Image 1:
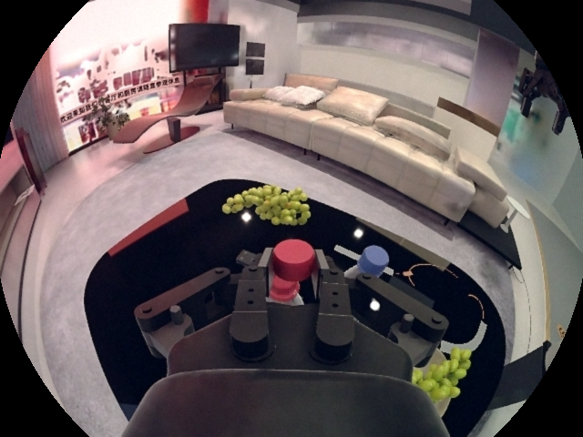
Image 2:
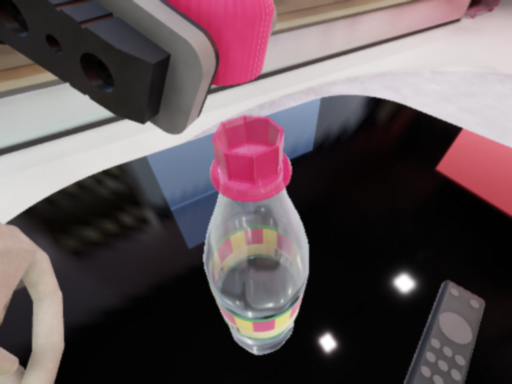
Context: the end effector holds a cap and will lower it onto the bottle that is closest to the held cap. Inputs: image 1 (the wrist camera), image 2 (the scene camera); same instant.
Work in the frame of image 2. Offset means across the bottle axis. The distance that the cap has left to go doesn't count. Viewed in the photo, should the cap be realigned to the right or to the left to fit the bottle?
Right

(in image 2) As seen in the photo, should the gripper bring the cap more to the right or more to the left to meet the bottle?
It should bring it more to the right.

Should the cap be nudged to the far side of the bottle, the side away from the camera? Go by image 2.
Yes

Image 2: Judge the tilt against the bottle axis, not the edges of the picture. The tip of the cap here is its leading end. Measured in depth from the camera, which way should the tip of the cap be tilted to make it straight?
Toward the camera

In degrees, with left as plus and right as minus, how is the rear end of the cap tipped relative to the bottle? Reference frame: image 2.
-12°
